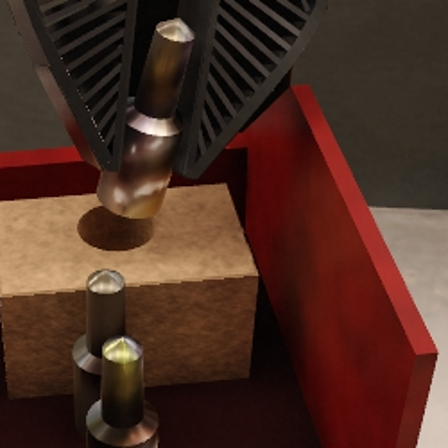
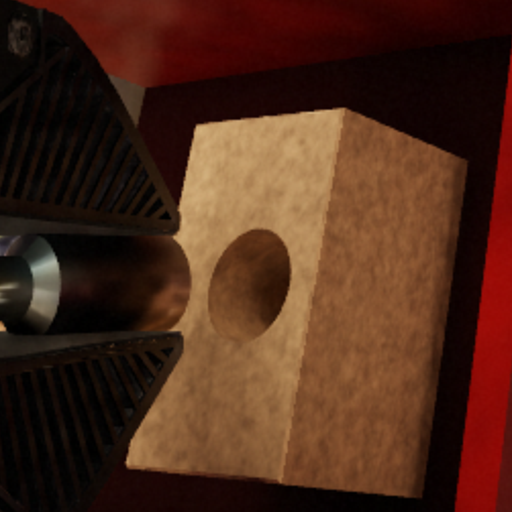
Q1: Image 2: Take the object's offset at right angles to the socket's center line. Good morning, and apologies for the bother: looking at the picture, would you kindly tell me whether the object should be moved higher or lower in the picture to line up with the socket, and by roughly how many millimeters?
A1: Higher, by 3.0 mm

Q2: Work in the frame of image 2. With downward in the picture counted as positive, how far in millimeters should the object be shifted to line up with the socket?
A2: -3.0 mm

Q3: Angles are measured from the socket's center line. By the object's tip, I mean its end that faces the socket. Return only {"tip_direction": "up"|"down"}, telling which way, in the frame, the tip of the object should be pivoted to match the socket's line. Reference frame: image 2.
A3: {"tip_direction": "down"}

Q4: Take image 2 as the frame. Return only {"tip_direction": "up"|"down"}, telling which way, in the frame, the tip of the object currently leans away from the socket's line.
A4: {"tip_direction": "up"}

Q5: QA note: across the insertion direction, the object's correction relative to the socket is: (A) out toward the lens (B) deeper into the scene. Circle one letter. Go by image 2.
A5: A
